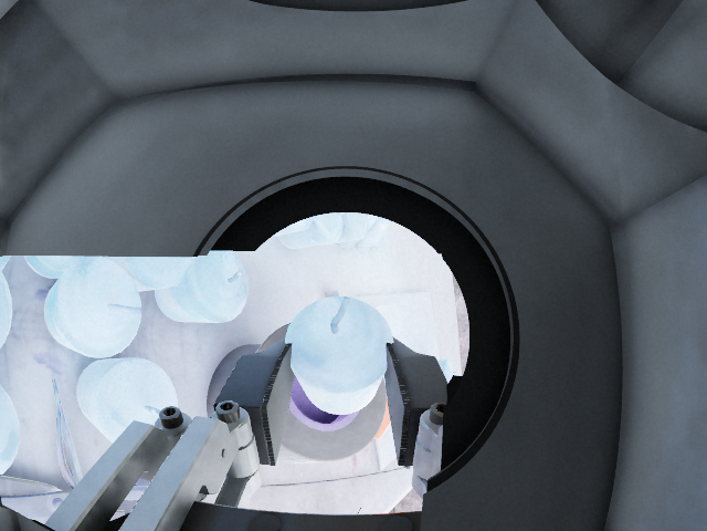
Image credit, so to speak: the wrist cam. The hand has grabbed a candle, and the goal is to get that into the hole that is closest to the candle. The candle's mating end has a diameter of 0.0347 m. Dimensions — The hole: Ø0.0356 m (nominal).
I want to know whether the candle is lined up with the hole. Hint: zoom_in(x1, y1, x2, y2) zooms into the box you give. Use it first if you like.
zoom_in(230, 240, 510, 520)
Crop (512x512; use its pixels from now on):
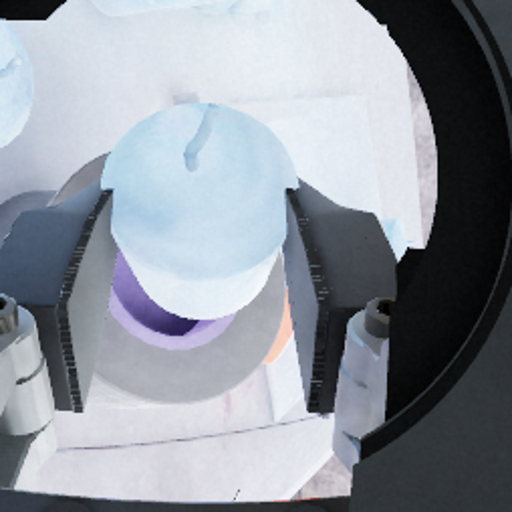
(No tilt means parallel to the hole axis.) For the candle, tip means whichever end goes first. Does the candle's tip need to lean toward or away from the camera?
It needs to lean toward the camera.
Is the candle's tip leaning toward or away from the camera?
It's leaning away from the camera.
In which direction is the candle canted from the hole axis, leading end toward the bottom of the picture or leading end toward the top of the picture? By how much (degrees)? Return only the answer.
17.8° down
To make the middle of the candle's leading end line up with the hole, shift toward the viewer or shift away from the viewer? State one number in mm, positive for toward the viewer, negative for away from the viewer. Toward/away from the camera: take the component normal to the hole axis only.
1.6
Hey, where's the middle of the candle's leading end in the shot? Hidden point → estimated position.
(202, 256)
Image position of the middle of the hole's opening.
(173, 269)
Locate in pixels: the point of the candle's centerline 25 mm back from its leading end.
(200, 216)
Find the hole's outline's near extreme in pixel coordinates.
(117, 298)
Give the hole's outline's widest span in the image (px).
136
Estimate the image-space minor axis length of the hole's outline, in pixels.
119
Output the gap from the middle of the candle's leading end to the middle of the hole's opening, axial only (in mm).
13.6
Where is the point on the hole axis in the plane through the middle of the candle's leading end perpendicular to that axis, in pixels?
(196, 256)
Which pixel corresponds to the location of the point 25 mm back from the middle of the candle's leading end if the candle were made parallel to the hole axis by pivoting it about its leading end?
(255, 227)
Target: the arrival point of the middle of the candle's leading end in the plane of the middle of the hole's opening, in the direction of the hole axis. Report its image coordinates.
(178, 268)
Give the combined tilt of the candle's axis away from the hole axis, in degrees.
28.3
